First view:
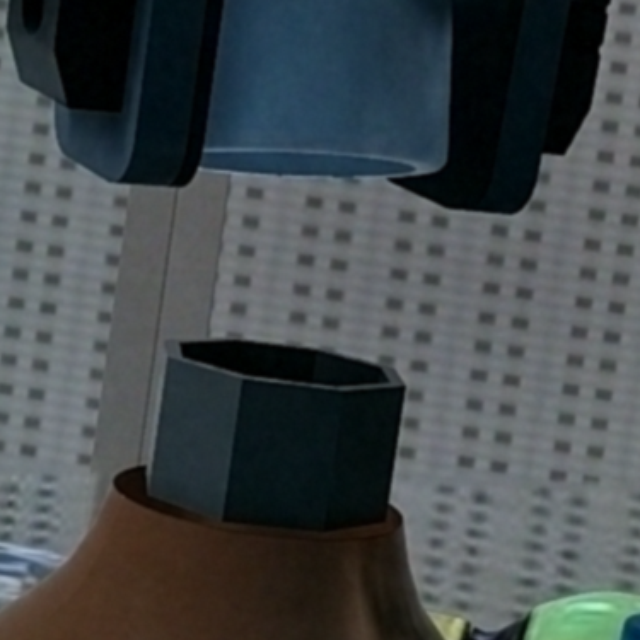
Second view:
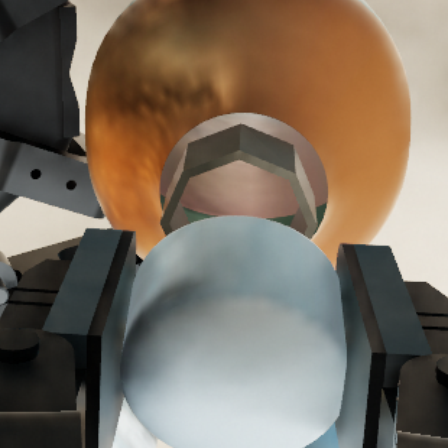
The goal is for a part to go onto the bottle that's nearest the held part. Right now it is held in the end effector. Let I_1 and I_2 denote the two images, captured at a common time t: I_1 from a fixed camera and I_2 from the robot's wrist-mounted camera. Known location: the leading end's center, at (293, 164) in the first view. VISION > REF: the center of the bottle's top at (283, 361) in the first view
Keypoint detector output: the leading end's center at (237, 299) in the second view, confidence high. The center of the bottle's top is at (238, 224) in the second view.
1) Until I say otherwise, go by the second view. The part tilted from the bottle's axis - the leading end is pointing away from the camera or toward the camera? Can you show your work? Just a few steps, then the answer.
Leading end at (237, 299)
10 mm back along its center line: (235, 346)
If it were straight, that would be at (235, 333)
The difference has a component of 14.2 px away from the camera
At about 6.76 px/mm, that's 14.2 / 6.76 = 2.1 mm
Its rear end leans asin(2.1 / 10) = 12° that way, so its leading end points toward the camera
So: toward

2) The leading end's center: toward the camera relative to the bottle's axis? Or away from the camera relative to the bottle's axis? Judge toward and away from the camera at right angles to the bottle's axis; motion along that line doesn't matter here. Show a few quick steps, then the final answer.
The second view: leading end at (237, 299), bottle at (238, 224)
The first view: leading end at (293, 164), bottle at (283, 361)
Let g be the gap along the axis, d the offset away from the second view's camera, and s the offset to the right in the second view
s ≈ 0.3 mm
In the second view it looks 10.4 mm out along the axis: 0.39 g + 0.92 d = 10.4
In the first view it looks 18.8 mm out along the axis: 0.99 g + 0.15 d - 0.08 s = 18.8
Solving: g = 18.5 mm, d = 3.5 mm
So: away

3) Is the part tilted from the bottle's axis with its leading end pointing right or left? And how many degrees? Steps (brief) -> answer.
Leading end at (237, 299)
10 mm back along its center line: (235, 346)
If it were straight, that would be at (235, 333)
The difference has a component of 0.9 px right
At about 7.57 px/mm, that's 0.9 / 7.57 = 0.1 mm
Its rear end leans asin(0.1 / 10) = 1° that way, so its leading end points left
So: 1° left
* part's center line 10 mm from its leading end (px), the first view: (297, 60)
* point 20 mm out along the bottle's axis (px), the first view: (313, 155)
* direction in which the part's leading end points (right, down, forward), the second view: [0.04, -0.50, 0.86]
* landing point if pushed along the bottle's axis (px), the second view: (239, 245)
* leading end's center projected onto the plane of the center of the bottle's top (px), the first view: (265, 353)
